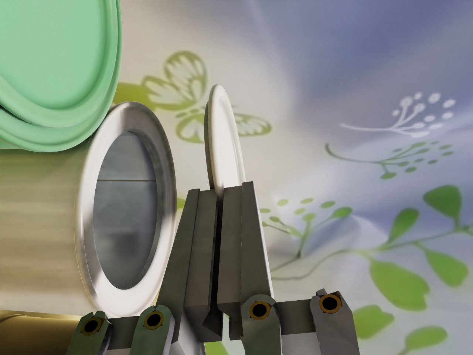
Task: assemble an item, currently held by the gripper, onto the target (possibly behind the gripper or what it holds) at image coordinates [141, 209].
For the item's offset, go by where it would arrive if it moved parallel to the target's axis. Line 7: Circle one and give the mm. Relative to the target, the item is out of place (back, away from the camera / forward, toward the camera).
Back, away from the camera, 17.3 mm

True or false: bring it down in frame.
True

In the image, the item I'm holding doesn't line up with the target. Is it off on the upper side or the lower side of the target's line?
upper

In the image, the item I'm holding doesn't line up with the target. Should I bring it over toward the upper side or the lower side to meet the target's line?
lower

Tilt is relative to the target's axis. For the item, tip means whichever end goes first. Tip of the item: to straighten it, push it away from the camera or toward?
Away

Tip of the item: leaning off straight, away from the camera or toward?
Toward

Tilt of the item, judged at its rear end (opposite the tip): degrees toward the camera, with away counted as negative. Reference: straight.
-3.2°

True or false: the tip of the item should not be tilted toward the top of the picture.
False

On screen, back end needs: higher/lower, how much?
Lower, 8.3°

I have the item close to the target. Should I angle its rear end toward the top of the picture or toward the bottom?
Bottom
